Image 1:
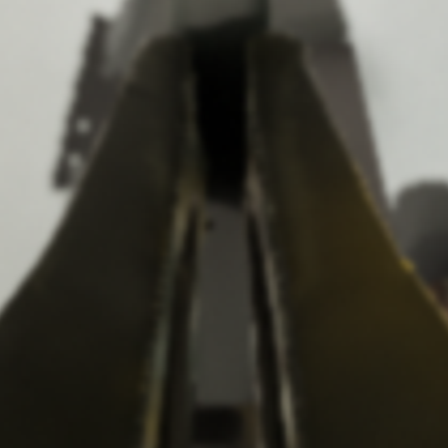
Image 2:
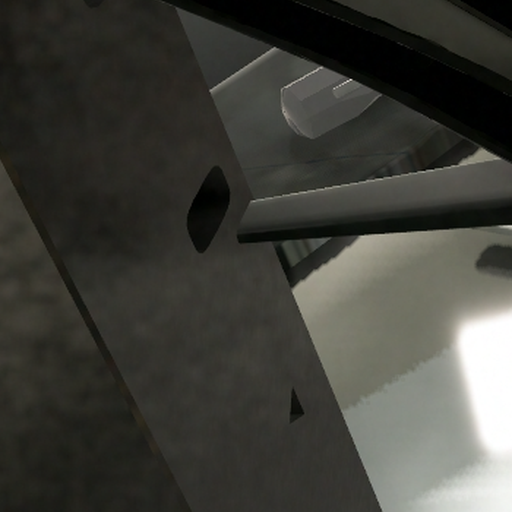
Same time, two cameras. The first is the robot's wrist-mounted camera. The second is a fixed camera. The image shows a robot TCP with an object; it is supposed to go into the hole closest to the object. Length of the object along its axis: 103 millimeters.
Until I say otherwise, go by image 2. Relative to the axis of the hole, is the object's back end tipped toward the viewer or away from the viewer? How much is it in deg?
1 deg away

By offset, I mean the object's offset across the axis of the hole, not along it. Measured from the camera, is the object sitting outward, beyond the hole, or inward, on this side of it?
Inward

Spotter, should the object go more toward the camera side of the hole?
No

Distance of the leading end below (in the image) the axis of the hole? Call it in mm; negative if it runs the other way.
+2.1

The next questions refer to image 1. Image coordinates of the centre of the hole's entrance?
(192, 426)

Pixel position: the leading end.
(226, 398)

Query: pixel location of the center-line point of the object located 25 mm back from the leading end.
(223, 260)

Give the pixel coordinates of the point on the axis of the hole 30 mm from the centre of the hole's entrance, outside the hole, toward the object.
(188, 269)

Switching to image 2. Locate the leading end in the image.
(246, 222)

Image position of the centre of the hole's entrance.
(209, 208)

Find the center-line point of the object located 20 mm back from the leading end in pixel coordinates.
(414, 201)

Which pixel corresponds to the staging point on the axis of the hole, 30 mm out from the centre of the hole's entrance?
(453, 177)

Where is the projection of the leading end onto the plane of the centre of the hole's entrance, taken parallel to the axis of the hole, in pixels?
(197, 228)

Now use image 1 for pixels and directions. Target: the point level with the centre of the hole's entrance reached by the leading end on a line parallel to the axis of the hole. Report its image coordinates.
(226, 427)
